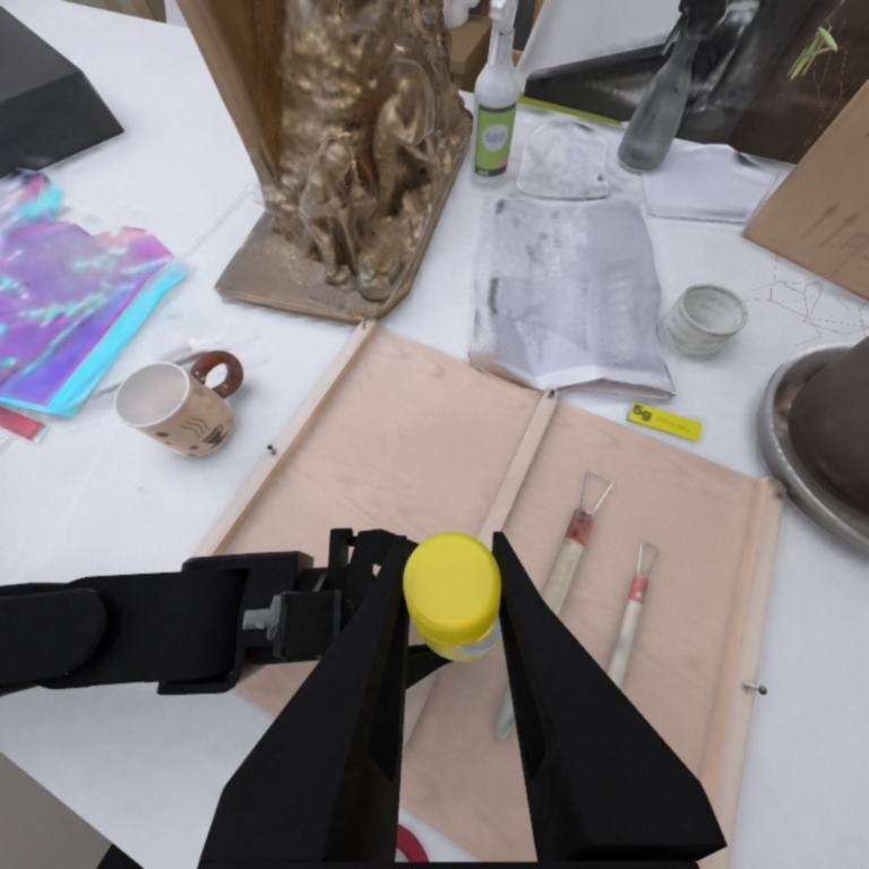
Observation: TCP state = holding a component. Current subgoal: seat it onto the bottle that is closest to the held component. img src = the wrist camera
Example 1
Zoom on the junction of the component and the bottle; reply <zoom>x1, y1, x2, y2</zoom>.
<zoom>350, 480, 530, 660</zoom>
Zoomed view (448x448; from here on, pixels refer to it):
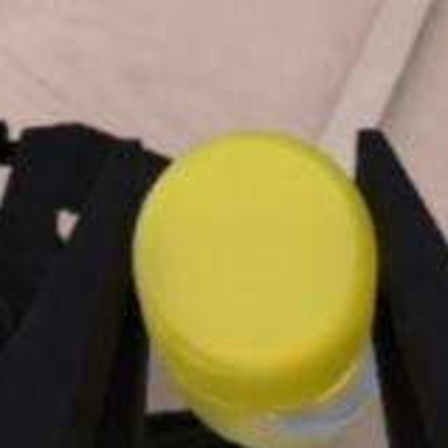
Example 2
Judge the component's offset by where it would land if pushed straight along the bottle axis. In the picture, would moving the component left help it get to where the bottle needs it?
No
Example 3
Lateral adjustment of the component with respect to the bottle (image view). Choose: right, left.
Right
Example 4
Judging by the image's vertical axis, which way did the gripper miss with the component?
Up
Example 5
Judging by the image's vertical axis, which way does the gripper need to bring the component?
Down
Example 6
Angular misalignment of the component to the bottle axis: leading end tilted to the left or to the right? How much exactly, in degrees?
2° right
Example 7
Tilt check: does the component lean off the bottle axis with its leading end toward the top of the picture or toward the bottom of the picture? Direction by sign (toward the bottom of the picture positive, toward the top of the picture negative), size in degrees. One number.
18
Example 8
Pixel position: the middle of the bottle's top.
(303, 339)
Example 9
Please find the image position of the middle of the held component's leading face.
(257, 285)
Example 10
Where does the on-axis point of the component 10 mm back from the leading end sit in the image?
(255, 261)
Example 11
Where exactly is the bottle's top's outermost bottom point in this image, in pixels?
(307, 431)
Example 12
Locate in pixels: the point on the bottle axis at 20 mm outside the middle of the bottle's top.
(312, 350)
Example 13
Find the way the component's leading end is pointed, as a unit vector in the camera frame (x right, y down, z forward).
[0.07, 0.65, 0.76]
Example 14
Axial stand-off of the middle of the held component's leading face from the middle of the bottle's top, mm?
Can't tell exactly from nearly end-on: roughly 13 to 30 mm. A look from the side would settle it.
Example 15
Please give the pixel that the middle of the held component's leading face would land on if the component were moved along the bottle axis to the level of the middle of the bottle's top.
(254, 281)
